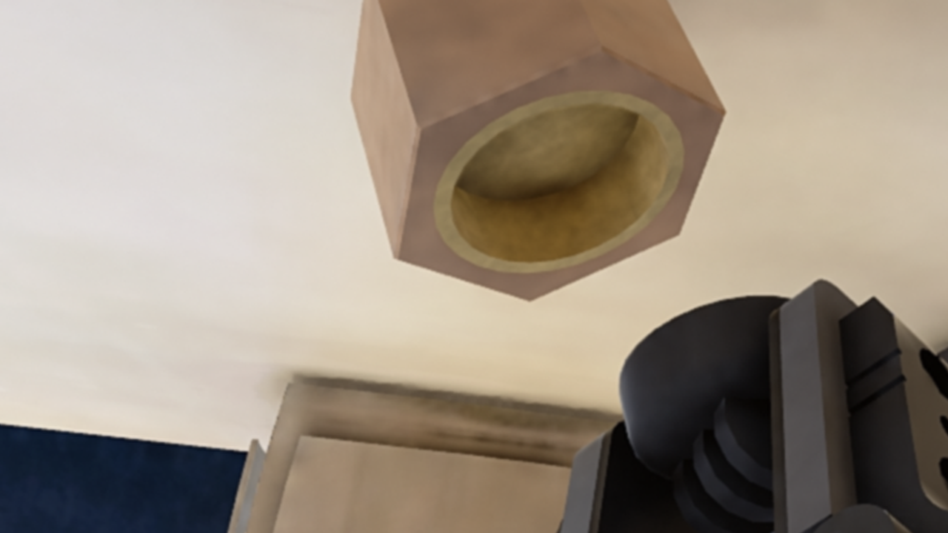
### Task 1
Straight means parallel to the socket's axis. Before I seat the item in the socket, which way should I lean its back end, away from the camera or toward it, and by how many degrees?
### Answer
Away from the camera, by 2 degrees.
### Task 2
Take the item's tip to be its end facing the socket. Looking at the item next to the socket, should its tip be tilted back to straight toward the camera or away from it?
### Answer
Its tip should be tilted back toward the camera.
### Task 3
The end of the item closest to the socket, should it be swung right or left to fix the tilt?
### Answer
It should be swung left.
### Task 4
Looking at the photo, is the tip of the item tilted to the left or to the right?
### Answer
To the right.
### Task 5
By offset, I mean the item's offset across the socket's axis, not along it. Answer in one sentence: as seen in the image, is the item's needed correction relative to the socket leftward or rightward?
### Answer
Its needed correction is leftward.
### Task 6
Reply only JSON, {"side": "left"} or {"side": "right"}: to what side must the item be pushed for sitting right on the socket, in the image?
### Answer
{"side": "left"}
